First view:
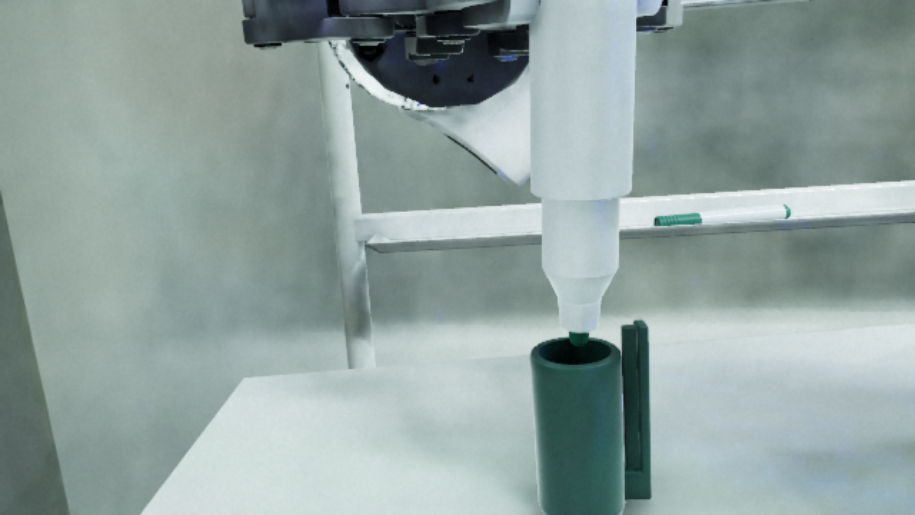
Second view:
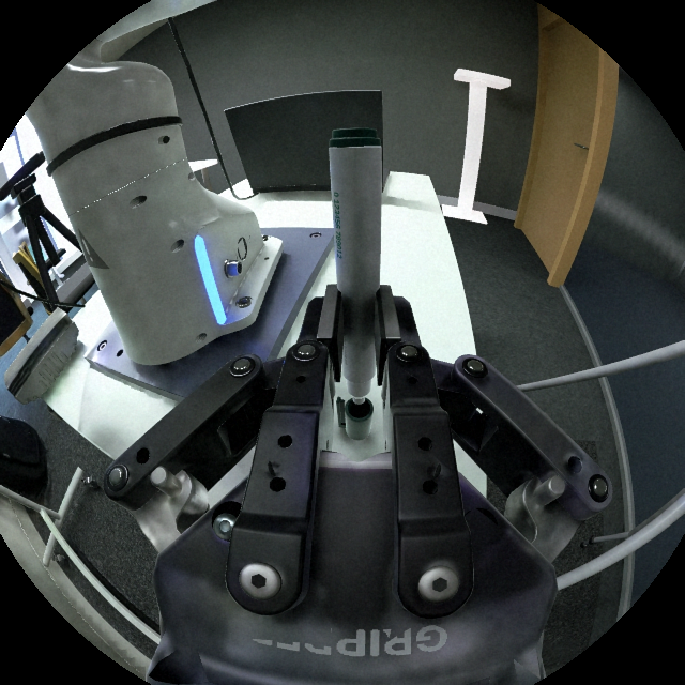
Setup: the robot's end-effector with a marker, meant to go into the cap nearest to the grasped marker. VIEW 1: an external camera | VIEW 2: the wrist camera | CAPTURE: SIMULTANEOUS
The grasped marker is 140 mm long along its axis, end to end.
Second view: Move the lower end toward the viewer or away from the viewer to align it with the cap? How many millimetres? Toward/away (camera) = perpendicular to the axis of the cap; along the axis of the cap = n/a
2.0 mm toward

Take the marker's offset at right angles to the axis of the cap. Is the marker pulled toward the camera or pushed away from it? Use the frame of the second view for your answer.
pushed

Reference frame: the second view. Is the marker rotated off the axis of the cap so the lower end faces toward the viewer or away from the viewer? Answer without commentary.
Toward

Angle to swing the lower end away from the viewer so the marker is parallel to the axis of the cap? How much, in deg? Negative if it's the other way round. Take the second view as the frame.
5
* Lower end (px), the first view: (579, 345)
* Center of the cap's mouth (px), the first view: (574, 351)
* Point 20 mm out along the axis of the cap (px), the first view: (571, 251)
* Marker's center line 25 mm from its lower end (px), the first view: (580, 217)
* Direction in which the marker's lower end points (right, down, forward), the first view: [0.05, 0.95, 0.30]
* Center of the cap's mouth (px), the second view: (359, 408)
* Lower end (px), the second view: (358, 403)
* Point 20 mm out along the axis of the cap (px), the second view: (359, 390)
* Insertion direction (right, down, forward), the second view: [0.05, 0.67, 0.74]
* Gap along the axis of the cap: 2.0 mm
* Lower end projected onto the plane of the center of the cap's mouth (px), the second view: (358, 405)
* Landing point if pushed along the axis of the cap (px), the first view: (579, 355)
